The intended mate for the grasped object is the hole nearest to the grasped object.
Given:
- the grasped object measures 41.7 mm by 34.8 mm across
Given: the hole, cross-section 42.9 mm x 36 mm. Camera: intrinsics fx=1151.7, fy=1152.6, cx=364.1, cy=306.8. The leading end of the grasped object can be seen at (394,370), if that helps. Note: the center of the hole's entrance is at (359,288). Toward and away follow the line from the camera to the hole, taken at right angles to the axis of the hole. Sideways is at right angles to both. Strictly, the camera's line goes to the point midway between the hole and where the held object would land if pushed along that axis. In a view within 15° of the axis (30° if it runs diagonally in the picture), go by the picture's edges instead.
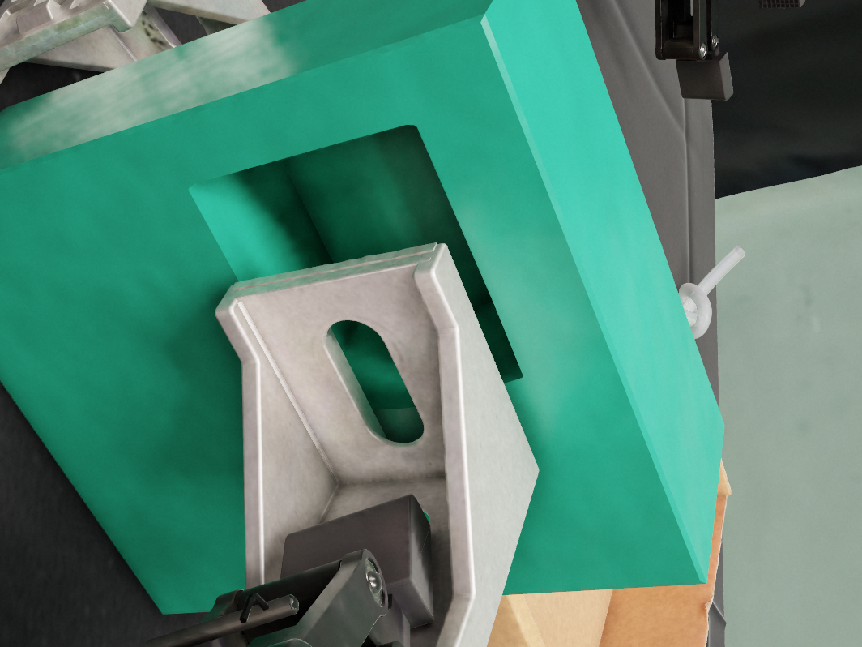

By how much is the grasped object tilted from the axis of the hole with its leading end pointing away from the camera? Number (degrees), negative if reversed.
-0.9

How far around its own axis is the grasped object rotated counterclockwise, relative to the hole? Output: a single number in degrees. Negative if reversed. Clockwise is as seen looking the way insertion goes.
-0.4

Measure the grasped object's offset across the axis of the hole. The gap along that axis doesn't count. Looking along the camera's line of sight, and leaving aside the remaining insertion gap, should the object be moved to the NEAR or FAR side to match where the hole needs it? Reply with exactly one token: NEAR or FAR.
NEAR

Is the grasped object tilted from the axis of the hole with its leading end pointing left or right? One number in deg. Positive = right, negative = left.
1.2

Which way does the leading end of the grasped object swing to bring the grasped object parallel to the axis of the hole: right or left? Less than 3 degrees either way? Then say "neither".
neither

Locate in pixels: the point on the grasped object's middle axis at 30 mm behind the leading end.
(318,517)

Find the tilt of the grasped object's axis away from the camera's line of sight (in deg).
43.4 degrees

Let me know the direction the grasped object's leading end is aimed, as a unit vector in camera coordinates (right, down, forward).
[0.33, -0.57, 0.75]

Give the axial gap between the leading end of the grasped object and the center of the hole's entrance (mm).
0.8 mm

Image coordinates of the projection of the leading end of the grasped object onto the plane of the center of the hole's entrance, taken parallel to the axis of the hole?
(395,367)

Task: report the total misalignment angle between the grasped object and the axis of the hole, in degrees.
1.5 degrees
